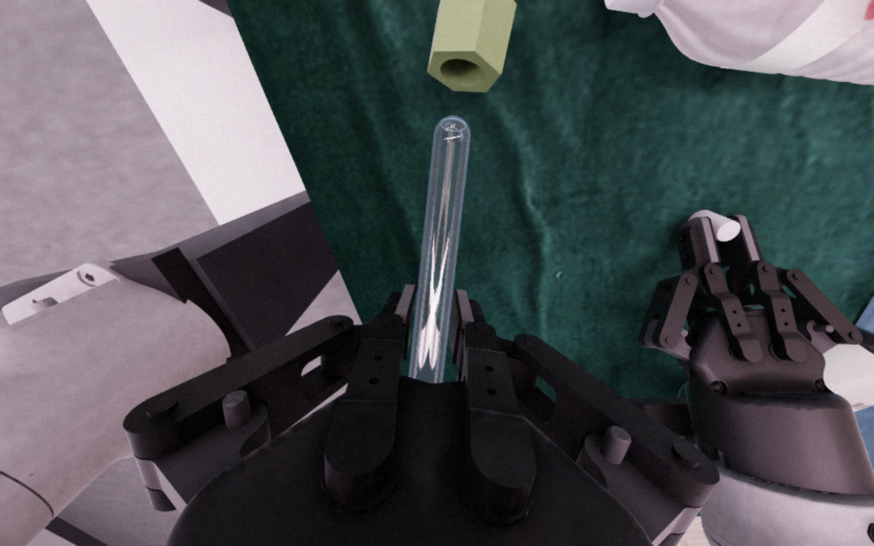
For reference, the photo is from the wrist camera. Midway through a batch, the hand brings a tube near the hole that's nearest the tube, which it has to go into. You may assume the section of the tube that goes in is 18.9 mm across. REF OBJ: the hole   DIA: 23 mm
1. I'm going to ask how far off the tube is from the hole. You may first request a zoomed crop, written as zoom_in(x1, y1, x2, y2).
zoom_in(340, 20, 600, 280)
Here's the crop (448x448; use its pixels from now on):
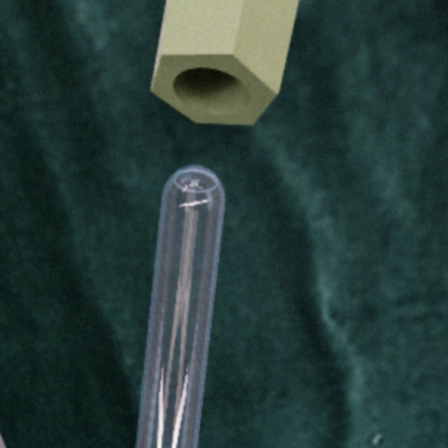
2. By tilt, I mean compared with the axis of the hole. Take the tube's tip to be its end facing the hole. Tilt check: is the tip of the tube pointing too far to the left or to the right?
left
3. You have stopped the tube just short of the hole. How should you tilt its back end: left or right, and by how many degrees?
Left, 5.1°
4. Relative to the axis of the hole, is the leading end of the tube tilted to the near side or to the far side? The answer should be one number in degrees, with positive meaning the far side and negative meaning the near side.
+5.6
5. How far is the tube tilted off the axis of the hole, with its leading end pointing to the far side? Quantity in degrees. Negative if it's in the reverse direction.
+5.6
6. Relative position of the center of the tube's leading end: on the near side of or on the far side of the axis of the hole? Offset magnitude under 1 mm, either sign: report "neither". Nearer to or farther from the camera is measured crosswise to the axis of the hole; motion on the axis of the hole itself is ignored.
Near side
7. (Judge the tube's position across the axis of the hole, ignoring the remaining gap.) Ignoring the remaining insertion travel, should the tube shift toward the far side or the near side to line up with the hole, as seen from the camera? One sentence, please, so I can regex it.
It should shift toward the far side.
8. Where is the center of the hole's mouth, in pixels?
[211, 93]
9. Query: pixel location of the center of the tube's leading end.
[196, 169]
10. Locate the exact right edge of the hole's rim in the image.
[249, 102]
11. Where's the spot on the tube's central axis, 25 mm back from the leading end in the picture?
[187, 254]
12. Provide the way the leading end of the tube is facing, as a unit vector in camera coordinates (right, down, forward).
[0.11, -0.99, -0.06]
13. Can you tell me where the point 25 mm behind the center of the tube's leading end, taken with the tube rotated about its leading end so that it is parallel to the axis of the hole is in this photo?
[179, 255]
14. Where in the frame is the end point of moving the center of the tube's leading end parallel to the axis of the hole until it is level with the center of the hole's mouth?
[212, 90]
